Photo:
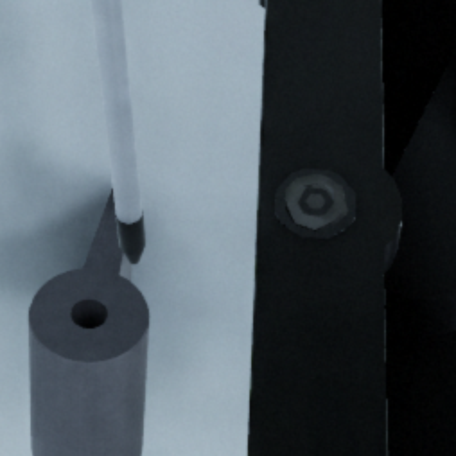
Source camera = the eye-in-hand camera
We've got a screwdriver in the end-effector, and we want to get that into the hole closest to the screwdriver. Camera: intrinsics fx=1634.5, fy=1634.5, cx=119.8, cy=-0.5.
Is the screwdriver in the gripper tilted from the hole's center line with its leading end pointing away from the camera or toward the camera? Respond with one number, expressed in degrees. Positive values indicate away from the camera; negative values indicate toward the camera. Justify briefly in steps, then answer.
If it were straight, the screwdriver would be seen about 41° from end-on
It's seen about 32° from end-on
Its tail end leans 41 - 32 = 9° toward the camera, so its leading end points away from the camera
=> +9
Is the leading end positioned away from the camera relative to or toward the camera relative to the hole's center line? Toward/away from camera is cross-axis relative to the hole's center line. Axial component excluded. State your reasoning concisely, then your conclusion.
Leading end at [134, 261], hole at [89, 313]
Gap along the axis ≈ 16.5 mm
Pushed straight in, it lands at [131, 323]
Its miss has a component of 8.0 px toward the camera
Scale that way ≈ 4.45 px/mm
Offset = 8.0 / 4.45 = 1.8 mm
=> toward
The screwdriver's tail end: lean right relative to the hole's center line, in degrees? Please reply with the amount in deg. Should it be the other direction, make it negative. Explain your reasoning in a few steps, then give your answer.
Leading end at [134, 261]
50 mm back along its center line: [114, 80]
If it were straight, that would be at [143, 40]
The difference has a component of 28.0 px left
At about 6.69 px/mm, that's 28.0 / 6.69 = 4.2 mm
Its tail end leans asin(4.2 / 50) = 5° that way, so its leading end points right
=> -5
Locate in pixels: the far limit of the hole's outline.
[89, 299]
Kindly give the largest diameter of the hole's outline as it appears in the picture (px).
37 px
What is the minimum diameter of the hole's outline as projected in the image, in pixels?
29 px
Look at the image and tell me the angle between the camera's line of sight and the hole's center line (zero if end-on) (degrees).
39 degrees
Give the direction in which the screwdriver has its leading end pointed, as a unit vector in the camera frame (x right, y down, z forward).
[0.06, 0.65, 0.75]
